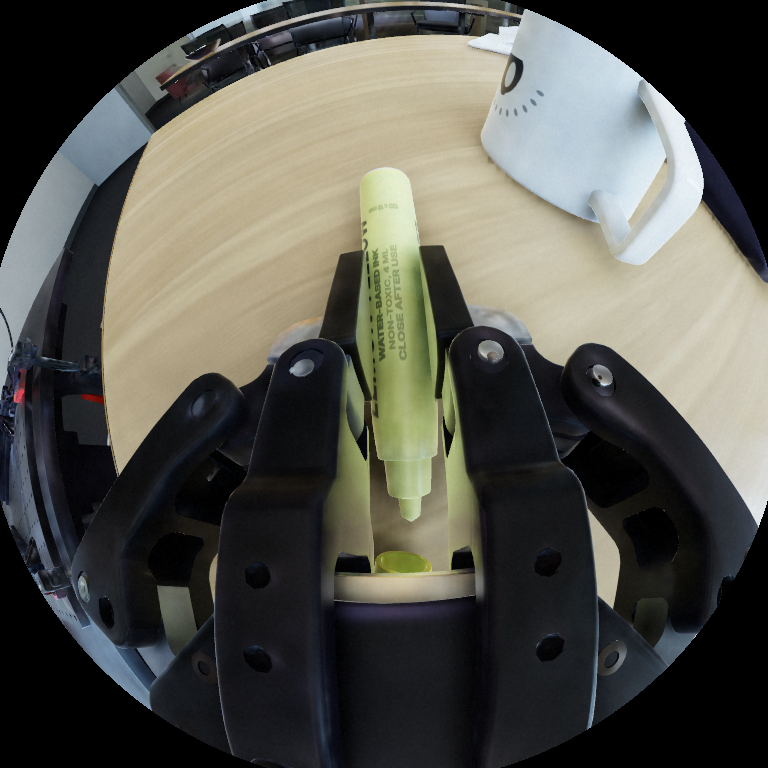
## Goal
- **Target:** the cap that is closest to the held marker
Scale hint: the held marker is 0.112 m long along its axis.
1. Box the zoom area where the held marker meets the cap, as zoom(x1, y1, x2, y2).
zoom(300, 390, 500, 590)
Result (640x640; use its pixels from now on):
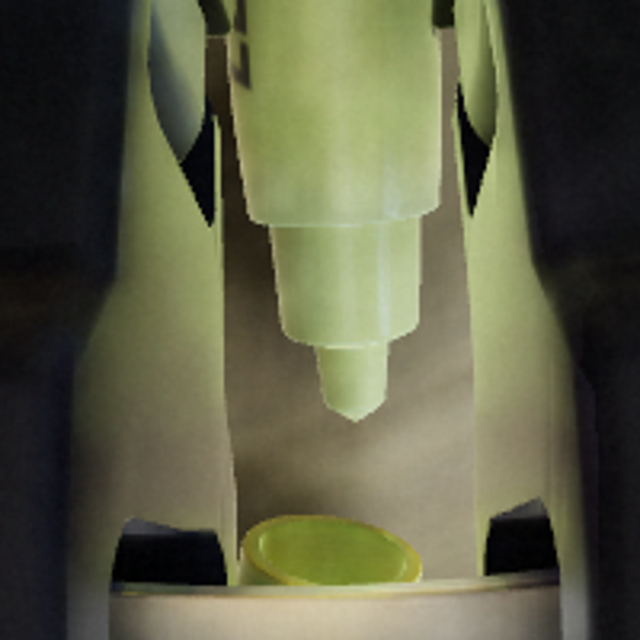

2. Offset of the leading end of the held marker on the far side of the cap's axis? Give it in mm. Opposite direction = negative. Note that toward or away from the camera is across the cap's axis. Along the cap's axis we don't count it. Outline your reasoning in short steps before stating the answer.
Leading end at (355, 421), cap at (333, 551)
Gap along the axis ≈ 11.7 mm
Pushed straight in, it lands at (334, 536)
Its miss has a component of 15.5 px away from the camera
Scale that way ≈ 4.8 px/mm
Offset = 15.5 / 4.8 = 3.2 mm
=> +3.2

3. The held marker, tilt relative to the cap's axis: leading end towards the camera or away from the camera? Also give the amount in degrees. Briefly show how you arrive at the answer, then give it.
If it were straight, the held marker would be seen about 71° from end-on
It's seen about 67° from end-on
Its tail end leans 71 - 67 = 4° towards the camera, so its leading end points away from the camera
=> 4 degrees away

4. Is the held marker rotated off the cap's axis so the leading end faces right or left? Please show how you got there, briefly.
Leading end at (355, 421)
30 mm back along its center line: (335, 82)
If it were straight, that would be at (407, 85)
The difference has a component of 70.8 px left
At about 11.81 px/mm, that's 70.8 / 11.81 = 6.0 mm
Its tail end leans asin(6.0 / 30) = 12° that way, so its leading end points right
=> right

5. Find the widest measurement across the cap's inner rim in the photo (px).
147

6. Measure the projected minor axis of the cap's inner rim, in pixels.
64

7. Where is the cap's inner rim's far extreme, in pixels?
(338, 522)

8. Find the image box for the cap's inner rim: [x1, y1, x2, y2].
[259, 520, 406, 587]

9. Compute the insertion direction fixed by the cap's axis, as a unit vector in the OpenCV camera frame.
[-0.14, 0.98, -0.15]

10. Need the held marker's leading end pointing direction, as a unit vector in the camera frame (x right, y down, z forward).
[0.07, 0.99, -0.11]
